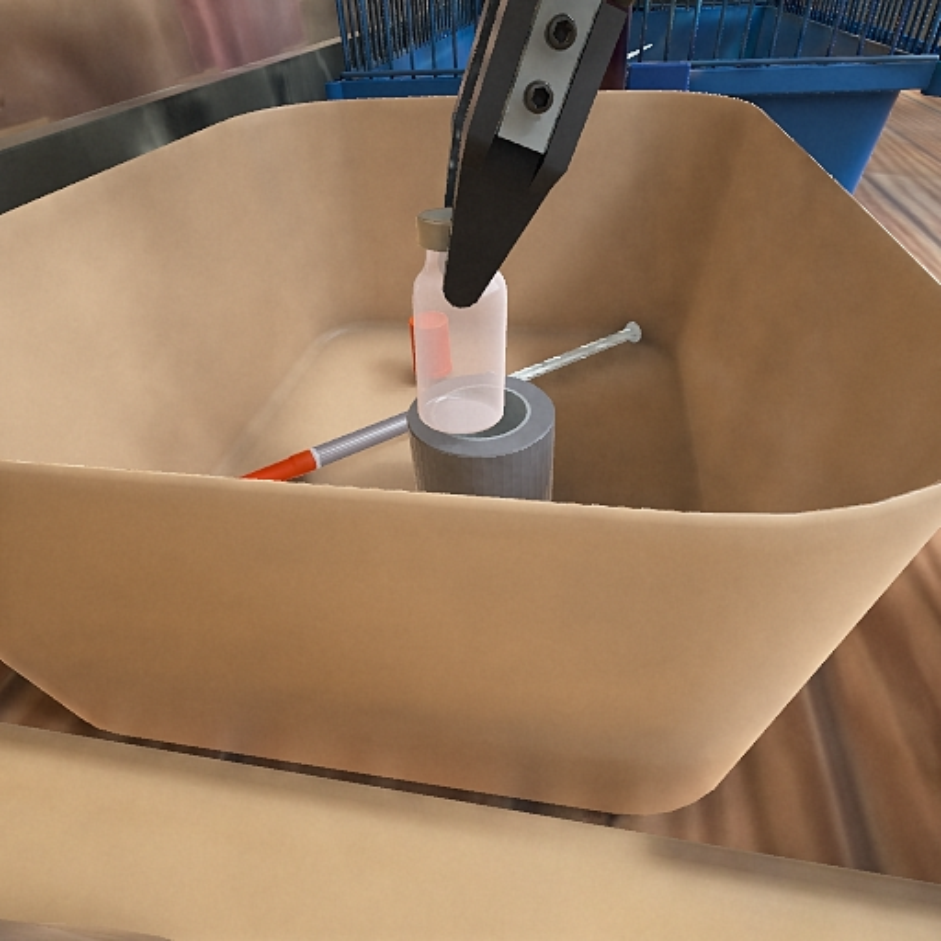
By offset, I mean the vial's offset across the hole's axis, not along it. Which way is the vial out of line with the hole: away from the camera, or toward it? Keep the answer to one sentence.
It is out of line toward the camera.
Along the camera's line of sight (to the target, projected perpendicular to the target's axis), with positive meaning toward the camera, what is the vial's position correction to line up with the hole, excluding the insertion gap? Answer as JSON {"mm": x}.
{"mm": -6.1}
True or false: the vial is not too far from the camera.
True
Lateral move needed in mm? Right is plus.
5.5 mm
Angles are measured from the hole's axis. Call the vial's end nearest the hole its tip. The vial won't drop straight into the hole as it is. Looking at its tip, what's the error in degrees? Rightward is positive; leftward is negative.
-3°
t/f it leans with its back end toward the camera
false
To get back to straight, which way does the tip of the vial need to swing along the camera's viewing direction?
Away from the camera
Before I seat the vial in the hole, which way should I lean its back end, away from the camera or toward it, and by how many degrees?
Toward the camera, by 6 degrees.
